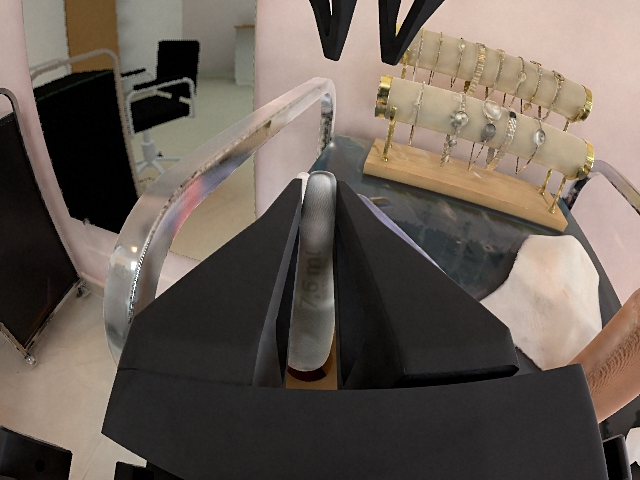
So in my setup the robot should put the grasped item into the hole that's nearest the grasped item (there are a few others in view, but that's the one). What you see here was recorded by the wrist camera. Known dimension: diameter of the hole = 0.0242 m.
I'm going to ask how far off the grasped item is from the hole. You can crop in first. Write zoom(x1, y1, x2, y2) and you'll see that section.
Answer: zoom(180, 180, 450, 450)
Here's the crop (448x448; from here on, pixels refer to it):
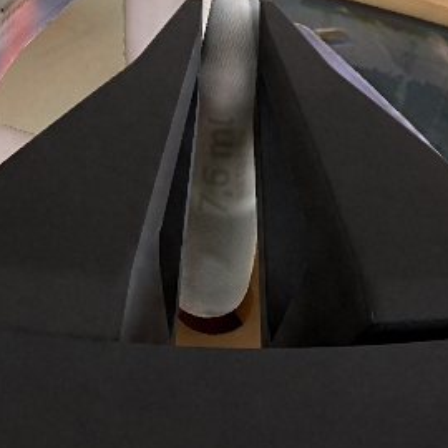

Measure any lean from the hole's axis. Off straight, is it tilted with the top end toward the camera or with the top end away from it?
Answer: Top away
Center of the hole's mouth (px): (212, 298)
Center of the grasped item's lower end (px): (206, 290)
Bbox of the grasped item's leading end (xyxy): [170, 263, 243, 320]
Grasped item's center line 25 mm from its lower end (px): (212, 230)
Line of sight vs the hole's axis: 29°
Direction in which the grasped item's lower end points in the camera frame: [-0.09, 0.85, 0.53]
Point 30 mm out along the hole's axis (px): (220, 239)
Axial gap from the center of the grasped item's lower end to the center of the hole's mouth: 5 mm
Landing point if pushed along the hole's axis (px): (206, 298)
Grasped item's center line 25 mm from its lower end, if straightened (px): (212, 240)
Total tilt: 8°
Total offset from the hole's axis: 2 mm
